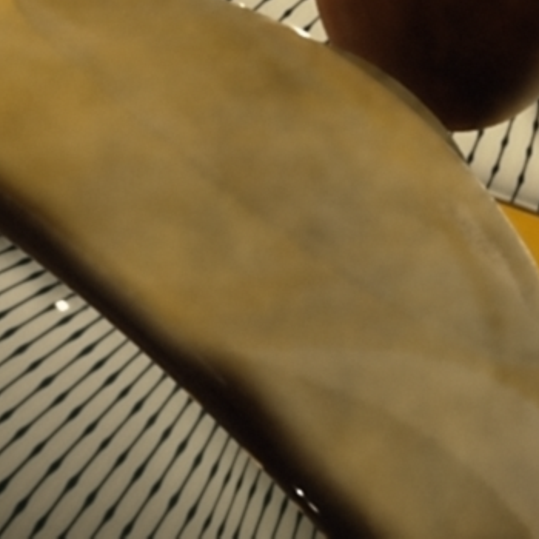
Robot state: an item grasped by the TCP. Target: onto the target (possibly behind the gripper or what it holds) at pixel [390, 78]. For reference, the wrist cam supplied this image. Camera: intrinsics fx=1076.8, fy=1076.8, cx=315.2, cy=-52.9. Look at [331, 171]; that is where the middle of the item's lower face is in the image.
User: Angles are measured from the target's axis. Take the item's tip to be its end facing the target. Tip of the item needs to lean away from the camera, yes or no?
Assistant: No

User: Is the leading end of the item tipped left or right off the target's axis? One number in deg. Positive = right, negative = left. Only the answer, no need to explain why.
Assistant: 5.0

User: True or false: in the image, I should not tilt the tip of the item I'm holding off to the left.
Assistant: False

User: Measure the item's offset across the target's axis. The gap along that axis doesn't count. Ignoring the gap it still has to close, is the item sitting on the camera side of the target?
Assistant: No

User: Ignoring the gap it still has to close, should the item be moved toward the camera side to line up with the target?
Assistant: Yes
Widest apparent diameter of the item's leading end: 336 px
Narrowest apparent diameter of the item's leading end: 214 px
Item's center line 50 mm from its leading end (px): [114, 472]
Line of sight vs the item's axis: 51.3°
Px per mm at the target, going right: 6.9
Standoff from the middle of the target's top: 15.7 mm
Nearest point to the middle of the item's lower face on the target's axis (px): [341, 166]
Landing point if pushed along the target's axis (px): [379, 84]
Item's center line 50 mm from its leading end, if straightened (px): [133, 524]
